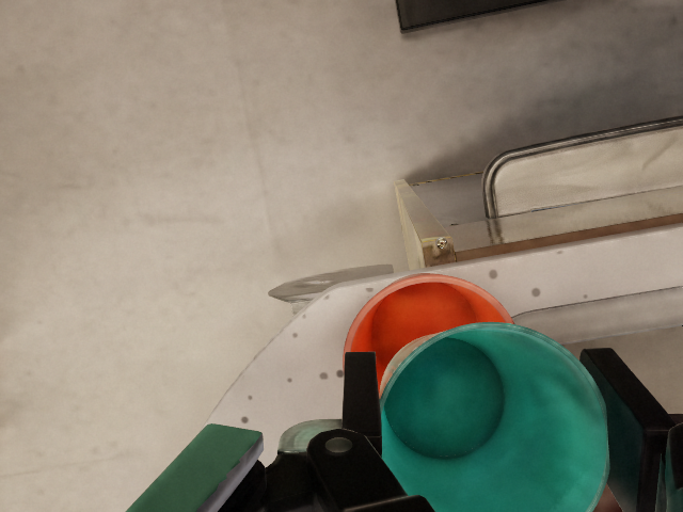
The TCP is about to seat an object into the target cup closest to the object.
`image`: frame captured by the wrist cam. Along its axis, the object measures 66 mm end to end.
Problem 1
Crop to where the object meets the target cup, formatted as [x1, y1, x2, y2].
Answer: [270, 122, 660, 512]
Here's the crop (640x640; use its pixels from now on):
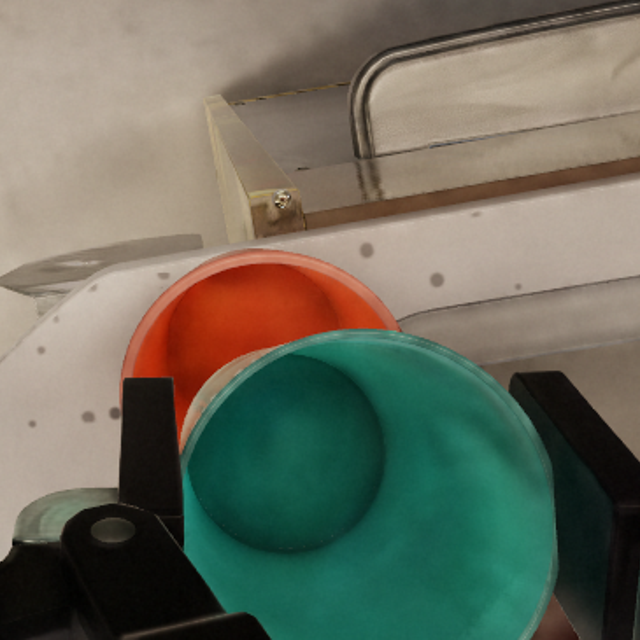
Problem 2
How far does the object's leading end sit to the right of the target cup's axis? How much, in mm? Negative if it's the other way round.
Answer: 0.4
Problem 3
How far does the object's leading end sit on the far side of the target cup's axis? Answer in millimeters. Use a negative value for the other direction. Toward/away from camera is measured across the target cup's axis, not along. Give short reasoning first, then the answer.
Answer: Leading end at [283, 451], target cup at [267, 397]
Gap along the axis ≈ 24.4 mm
Pushed straight in, it lands at [272, 409]
Its miss has a component of 12.3 px to the far side
Scale that way ≈ 4.9 px/mm
Offset = 12.3 / 4.9 = 2.5 mm
=> 2.5
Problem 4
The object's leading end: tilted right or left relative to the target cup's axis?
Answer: left
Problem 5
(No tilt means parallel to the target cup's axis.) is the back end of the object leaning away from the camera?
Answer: no
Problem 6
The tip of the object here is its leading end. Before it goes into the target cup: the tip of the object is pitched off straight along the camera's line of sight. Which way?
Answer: Away from the lens
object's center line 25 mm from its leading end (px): [307, 473]
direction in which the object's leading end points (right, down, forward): [-0.02, 0.05, 1.00]
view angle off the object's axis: 12°
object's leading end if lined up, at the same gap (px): [277, 438]
